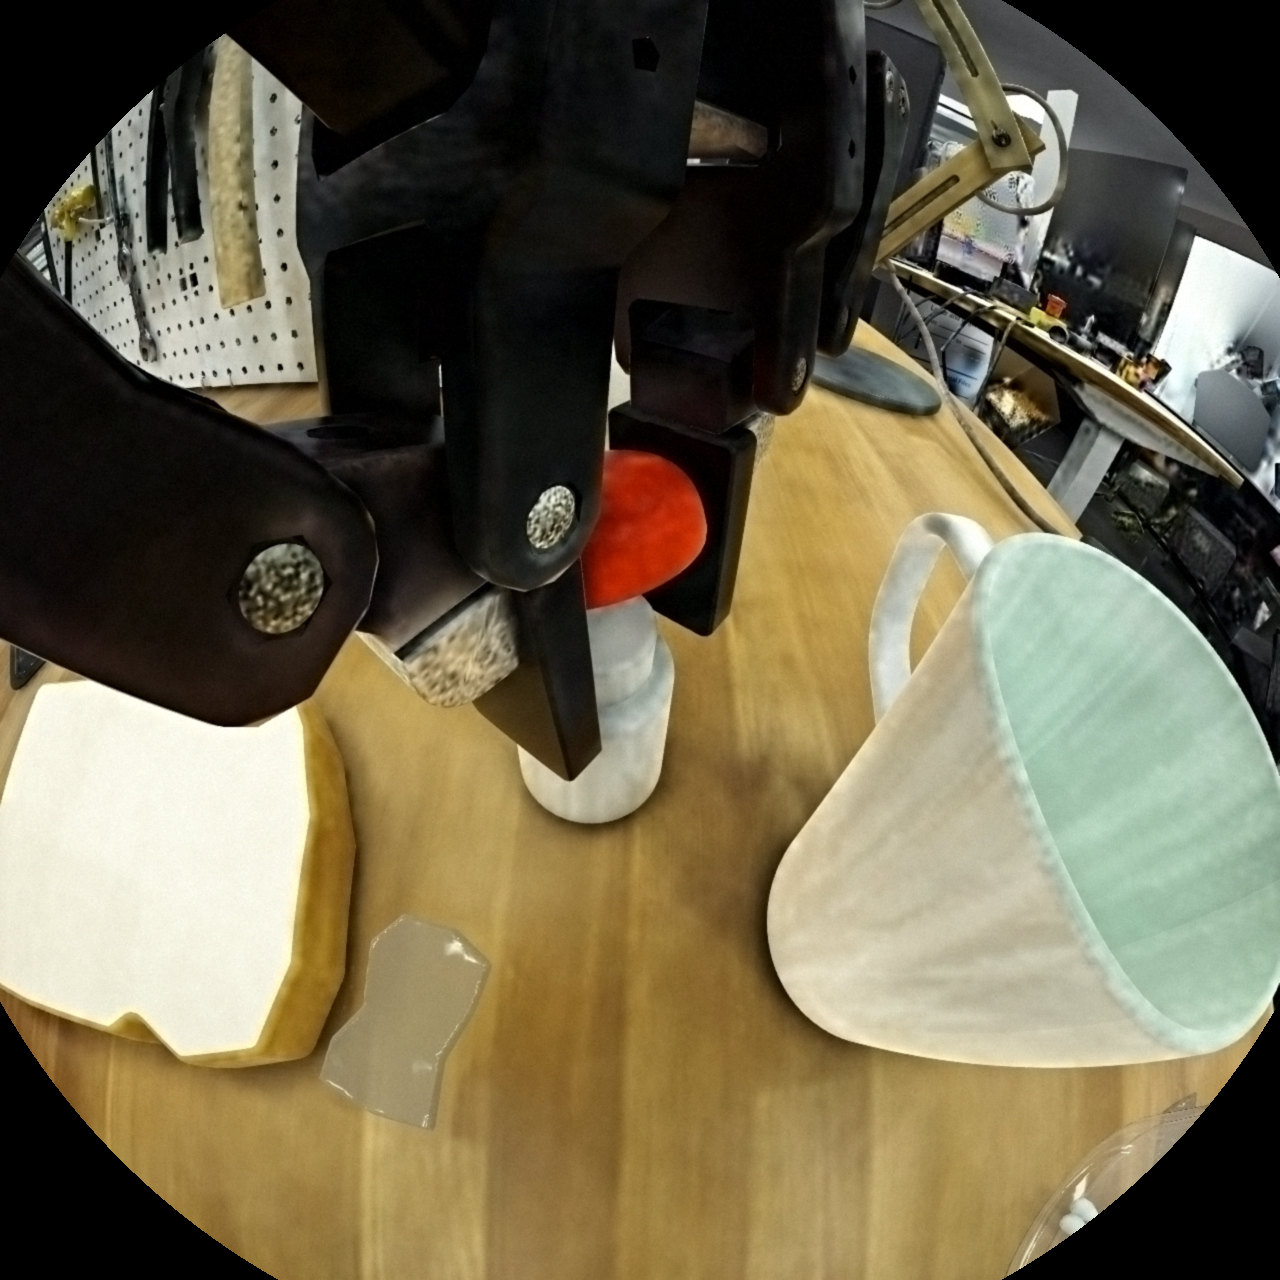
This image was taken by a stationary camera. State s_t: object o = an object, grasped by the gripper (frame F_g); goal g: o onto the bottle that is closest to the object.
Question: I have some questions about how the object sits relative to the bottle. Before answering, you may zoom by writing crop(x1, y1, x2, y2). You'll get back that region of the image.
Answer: crop(400, 360, 780, 740)
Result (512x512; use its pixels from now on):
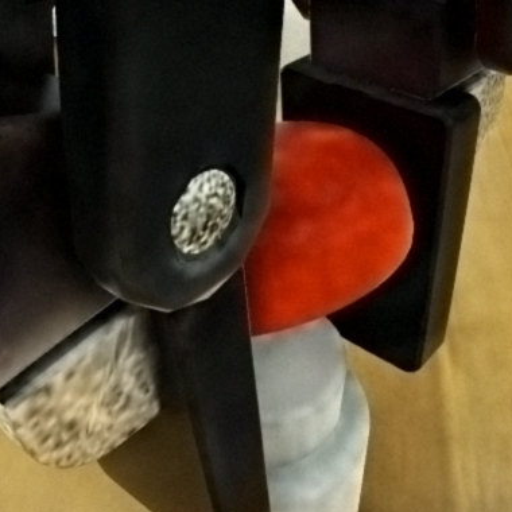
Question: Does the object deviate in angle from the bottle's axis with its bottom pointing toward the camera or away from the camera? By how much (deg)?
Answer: Toward, 12°
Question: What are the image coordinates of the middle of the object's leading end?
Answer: [268, 255]
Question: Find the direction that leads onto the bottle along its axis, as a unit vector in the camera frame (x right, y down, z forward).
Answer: [-0.08, 0.64, 0.76]
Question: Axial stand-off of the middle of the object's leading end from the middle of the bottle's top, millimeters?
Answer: 17 mm
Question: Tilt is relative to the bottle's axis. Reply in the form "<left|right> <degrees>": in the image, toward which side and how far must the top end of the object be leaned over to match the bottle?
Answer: right 16
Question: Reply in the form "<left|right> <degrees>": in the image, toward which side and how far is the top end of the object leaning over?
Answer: left 16
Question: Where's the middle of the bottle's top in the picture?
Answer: [258, 350]
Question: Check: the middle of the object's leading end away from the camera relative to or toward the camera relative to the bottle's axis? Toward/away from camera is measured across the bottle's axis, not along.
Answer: Toward
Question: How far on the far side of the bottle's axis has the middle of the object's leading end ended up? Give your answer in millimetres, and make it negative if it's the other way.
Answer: -3
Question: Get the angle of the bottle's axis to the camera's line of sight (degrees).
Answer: 42°
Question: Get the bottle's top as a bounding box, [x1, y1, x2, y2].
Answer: [168, 289, 347, 423]
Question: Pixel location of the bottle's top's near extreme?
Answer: [256, 424]
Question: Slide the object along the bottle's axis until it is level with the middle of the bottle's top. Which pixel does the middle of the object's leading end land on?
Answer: [265, 366]
